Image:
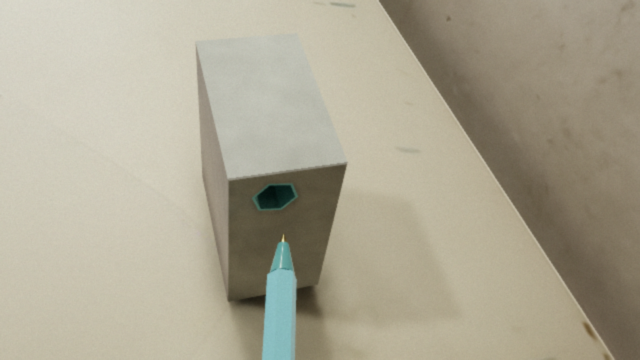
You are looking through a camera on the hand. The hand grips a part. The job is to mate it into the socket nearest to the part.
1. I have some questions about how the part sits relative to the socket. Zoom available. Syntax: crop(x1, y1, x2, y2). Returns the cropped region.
crop(160, 130, 360, 330)
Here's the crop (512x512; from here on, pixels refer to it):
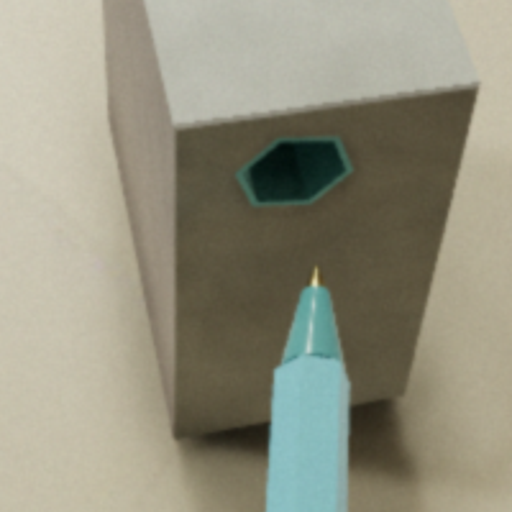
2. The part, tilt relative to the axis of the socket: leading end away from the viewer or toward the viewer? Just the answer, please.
Away
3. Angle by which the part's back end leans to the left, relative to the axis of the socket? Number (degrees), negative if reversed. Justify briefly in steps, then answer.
Leading end at [316, 267]
20 mm back along its center line: [310, 426]
If it were straight, that would be at [362, 429]
The difference has a component of 49.4 px to the left
At about 9.95 px/mm, that's 49.4 / 9.95 = 5.0 mm
Its back end leans asin(5.0 / 20) = 14° that way, so its leading end points to the right
Answer: 14
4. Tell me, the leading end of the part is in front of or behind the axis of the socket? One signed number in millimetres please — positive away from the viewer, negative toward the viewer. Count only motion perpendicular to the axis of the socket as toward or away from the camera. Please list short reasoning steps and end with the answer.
Leading end at [316, 267], socket at [295, 172]
Gap along the axis ≈ 16.5 mm
Pushed straight in, it lands at [283, 149]
Its miss has a component of 24.8 px toward the viewer
Scale that way ≈ 4.97 px/mm
Offset = 24.8 / 4.97 = 5.0 mm
Answer: -5.0
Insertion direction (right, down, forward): [-0.27, -0.77, 0.58]
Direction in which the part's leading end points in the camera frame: [-0.01, -0.74, 0.68]
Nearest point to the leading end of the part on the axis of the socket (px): [328, 288]
